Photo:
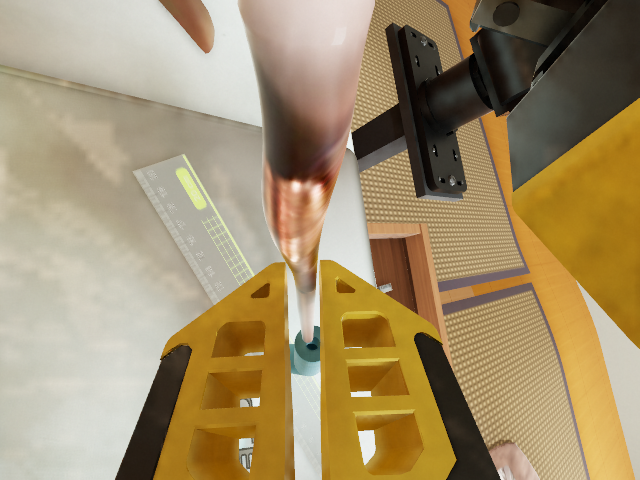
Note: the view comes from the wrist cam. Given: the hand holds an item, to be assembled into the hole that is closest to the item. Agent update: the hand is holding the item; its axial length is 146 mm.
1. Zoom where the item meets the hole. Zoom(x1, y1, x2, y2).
zoom(270, 290, 370, 390)
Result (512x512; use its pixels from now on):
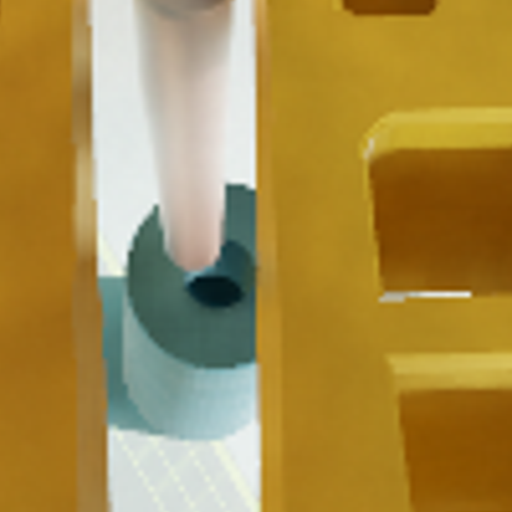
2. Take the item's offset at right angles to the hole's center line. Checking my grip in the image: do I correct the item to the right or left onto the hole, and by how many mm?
Right, 2.4 mm
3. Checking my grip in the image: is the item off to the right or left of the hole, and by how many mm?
Left, 2.4 mm
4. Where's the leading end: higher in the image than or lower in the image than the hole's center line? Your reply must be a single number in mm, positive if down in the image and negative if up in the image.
-1.7
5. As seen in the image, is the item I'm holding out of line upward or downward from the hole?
upward
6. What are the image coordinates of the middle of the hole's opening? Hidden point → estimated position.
[219, 272]
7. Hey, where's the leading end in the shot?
[192, 249]
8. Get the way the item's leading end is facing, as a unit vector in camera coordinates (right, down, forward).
[-0.06, 0.50, 0.87]
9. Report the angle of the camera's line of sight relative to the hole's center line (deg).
14°
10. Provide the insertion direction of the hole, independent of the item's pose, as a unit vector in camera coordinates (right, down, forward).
[-0.07, 0.50, 0.86]
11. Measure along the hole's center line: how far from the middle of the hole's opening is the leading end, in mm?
Unclear when looking along the axis: probably 0 to 11 mm. A look from the side would help.
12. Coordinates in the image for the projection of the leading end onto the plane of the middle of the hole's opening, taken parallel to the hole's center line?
[192, 252]
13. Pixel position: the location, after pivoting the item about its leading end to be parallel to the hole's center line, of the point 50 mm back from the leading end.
[223, 50]
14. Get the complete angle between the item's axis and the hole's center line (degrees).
1°
